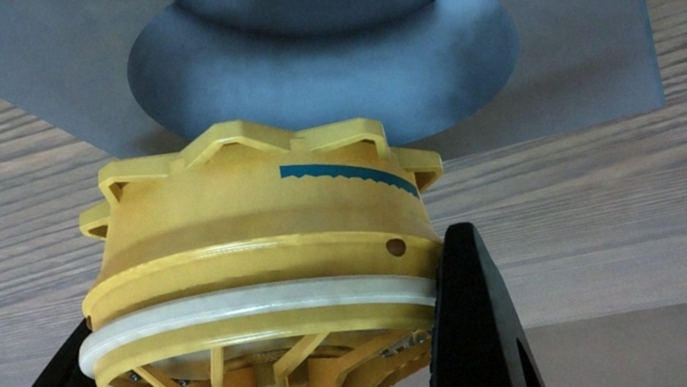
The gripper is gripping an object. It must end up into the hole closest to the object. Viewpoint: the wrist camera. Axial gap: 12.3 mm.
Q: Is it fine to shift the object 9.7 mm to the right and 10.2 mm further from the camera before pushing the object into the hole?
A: Not yet. That move goes the wrong way. Swing the object's tail end 4° to the left, pivoting on its leading end. Move the object 9.7 mm to the right and 10.2 mm nearer to the camera. Then slide it straight in.
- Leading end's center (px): (264, 194)
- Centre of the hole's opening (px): (326, 79)
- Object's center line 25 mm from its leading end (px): (286, 370)
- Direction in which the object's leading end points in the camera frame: [-0.15, -0.93, 0.35]
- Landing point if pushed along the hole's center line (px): (260, 117)
